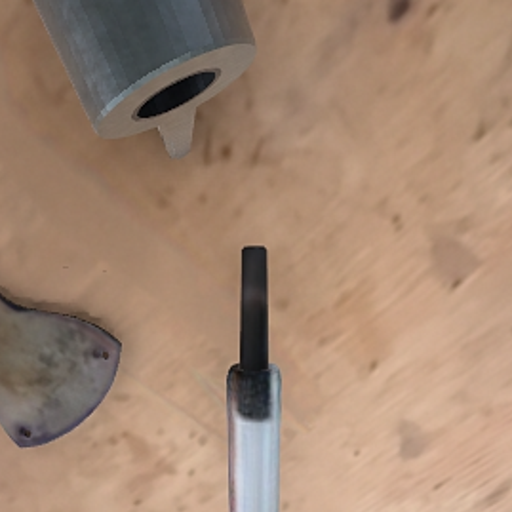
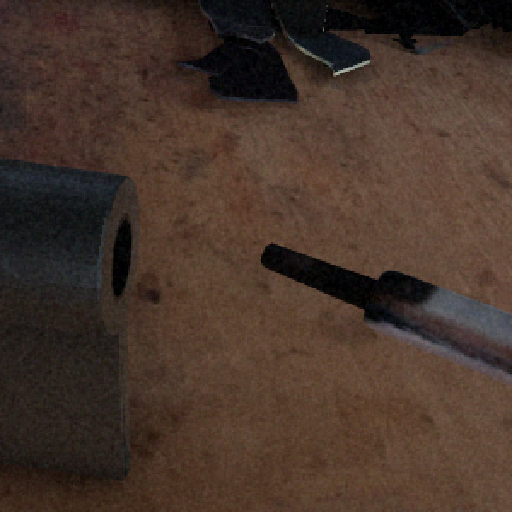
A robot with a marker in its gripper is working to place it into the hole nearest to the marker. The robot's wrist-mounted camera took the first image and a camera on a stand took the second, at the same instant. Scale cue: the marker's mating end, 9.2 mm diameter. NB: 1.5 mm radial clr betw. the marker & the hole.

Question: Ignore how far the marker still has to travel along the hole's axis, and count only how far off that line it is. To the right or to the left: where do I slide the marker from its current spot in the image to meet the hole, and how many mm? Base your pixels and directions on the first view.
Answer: To the left, 2.5 mm
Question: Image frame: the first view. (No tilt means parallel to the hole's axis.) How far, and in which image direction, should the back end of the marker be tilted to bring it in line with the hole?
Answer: 22.9° to the right
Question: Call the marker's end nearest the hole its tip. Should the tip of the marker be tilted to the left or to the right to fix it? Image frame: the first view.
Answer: The tip should be tilted to the left.
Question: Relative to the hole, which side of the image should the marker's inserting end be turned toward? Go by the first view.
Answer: Left
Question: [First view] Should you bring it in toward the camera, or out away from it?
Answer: Out away from it
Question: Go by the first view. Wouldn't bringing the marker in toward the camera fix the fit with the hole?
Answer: No
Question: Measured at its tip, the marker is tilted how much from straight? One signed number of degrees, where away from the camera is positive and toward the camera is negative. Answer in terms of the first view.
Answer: +2.0°
